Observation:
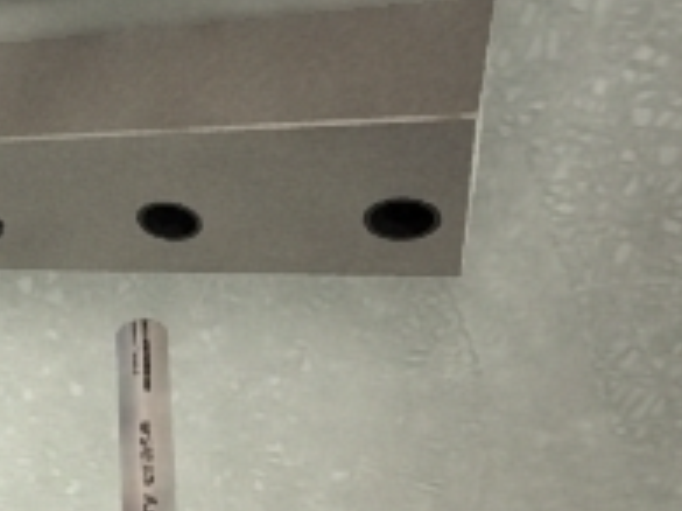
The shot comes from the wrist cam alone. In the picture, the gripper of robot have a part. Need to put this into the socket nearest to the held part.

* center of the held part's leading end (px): [141, 331]
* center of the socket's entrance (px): [169, 221]
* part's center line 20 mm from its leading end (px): [145, 422]
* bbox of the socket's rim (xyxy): [142, 205, 195, 237]

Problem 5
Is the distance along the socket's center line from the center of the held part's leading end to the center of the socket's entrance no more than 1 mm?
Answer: no
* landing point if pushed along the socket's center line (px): [166, 226]

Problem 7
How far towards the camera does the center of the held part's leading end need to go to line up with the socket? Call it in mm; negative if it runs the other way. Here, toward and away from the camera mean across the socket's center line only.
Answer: 2

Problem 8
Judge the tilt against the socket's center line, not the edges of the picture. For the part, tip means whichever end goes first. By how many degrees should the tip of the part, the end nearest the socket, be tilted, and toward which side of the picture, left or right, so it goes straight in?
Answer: 13° to the right

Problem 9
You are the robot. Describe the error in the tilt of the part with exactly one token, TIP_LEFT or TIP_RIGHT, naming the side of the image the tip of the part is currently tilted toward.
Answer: TIP_LEFT

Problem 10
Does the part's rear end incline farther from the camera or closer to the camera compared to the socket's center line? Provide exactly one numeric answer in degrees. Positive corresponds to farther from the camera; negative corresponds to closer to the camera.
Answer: -6

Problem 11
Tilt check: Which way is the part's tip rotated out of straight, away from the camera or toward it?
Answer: The tip is rotated 6° away from the camera.
